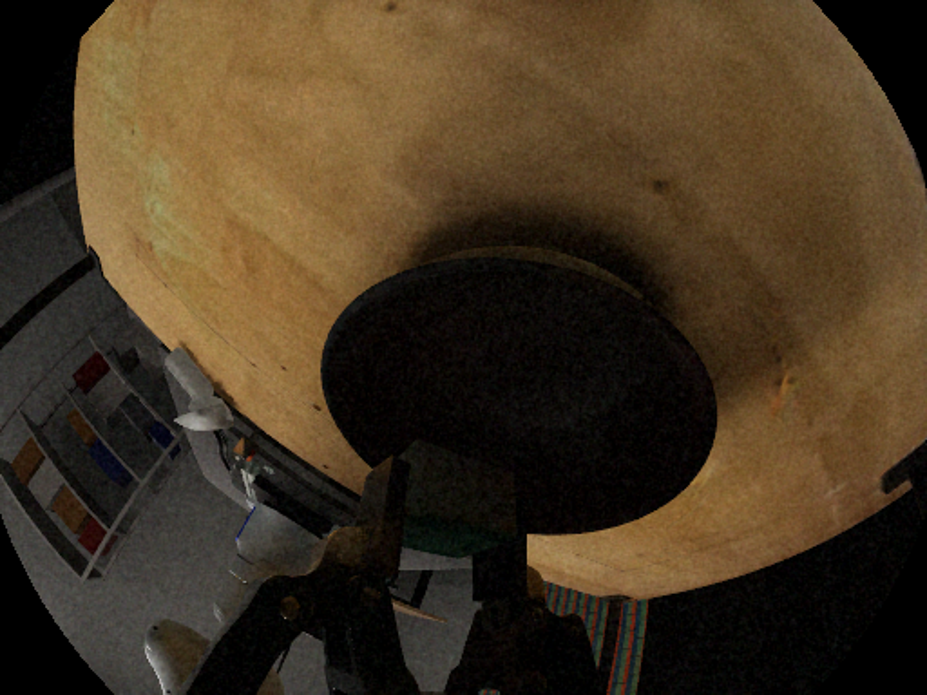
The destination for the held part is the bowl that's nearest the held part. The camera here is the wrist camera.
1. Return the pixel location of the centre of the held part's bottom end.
(442, 475)
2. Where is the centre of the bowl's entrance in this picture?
(503, 457)
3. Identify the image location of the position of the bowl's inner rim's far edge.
(474, 522)
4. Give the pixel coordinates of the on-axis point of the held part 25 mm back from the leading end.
(437, 538)
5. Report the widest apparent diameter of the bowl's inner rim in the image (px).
388 px
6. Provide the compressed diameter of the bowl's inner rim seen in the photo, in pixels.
252 px
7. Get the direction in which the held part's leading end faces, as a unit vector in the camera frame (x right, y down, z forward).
[0.04, -0.65, 0.76]
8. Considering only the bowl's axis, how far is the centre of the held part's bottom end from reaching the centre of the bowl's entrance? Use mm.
18.4 mm
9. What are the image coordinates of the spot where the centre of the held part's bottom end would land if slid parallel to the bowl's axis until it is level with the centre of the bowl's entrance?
(456, 438)
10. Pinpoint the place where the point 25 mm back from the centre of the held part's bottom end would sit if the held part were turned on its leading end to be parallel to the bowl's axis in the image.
(419, 535)
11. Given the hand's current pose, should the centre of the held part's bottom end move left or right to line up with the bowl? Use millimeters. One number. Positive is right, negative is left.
20.4
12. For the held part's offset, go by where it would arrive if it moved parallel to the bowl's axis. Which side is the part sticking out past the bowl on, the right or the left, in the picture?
left
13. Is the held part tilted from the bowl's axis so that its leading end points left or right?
left
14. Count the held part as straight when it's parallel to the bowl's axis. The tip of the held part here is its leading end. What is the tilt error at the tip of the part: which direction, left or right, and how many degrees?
Left, 14°
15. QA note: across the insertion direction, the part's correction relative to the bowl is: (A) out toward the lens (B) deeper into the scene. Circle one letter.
B
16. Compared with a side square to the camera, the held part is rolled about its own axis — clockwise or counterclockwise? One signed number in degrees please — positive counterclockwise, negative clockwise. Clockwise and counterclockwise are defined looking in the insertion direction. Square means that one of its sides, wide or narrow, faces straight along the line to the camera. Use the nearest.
-27
